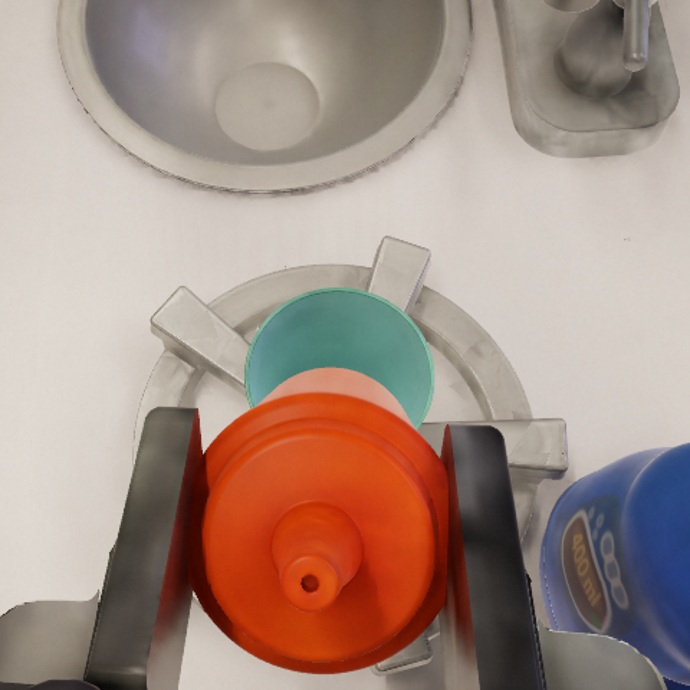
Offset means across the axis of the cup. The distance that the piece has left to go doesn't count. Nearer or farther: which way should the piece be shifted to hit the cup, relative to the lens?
Farther
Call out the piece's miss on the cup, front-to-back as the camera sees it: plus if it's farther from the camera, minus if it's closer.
-29.8 mm
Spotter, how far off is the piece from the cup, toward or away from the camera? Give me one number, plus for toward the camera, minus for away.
+29.8 mm
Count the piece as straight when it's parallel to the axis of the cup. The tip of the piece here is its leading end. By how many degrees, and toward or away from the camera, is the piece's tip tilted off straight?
22 degrees, away from the camera.
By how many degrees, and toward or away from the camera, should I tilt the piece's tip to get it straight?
22 degrees, toward the camera.
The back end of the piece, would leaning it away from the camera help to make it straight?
Yes
